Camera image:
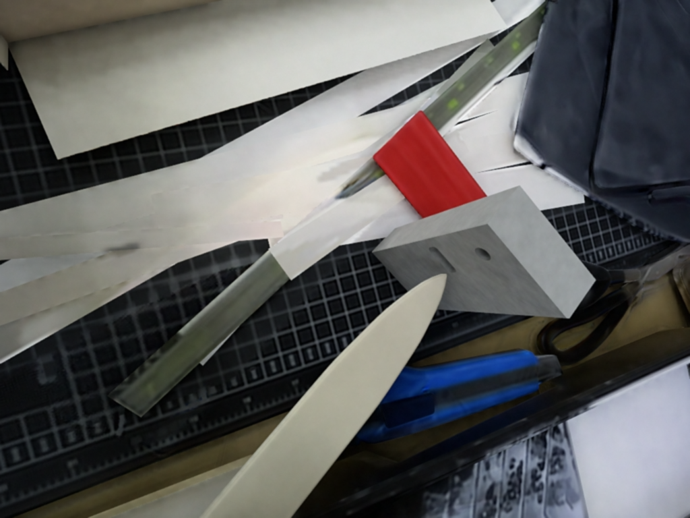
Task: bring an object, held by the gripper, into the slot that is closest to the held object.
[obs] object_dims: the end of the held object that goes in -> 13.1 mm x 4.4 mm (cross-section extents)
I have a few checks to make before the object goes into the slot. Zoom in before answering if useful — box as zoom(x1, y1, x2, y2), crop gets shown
zoom(340, 200, 510, 370)
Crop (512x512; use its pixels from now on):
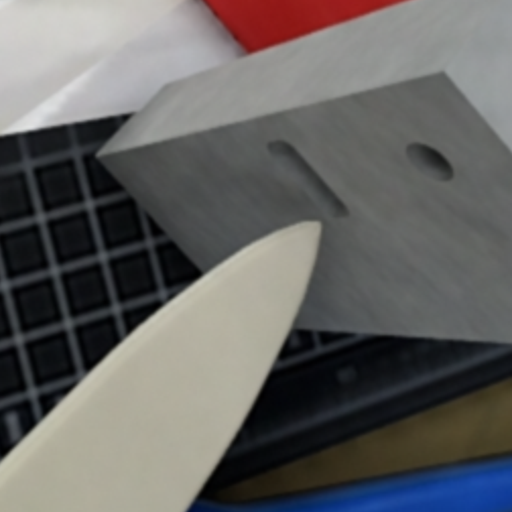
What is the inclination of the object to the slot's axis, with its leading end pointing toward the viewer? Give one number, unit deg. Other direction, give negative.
-1
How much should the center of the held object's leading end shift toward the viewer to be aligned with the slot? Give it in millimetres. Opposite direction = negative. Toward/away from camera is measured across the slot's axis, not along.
3
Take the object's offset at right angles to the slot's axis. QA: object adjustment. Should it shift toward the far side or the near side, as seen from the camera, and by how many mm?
Near side, 3 mm
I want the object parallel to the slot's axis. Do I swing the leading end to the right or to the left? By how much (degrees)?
1 degree right
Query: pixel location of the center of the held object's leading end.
[315, 222]
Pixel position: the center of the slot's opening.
[308, 179]
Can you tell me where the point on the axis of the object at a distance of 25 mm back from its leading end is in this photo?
[211, 349]
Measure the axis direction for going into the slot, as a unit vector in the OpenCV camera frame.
[0.66, -0.69, 0.29]
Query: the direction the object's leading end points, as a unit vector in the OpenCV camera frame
[0.65, -0.69, 0.31]
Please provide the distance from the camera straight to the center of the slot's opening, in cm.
18.1 cm
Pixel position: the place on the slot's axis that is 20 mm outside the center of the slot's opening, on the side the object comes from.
[222, 279]
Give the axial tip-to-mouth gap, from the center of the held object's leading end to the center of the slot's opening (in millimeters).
3
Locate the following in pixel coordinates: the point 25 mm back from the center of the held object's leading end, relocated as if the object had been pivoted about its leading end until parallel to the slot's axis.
[209, 348]
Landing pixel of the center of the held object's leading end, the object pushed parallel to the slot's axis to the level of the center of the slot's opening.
[327, 208]
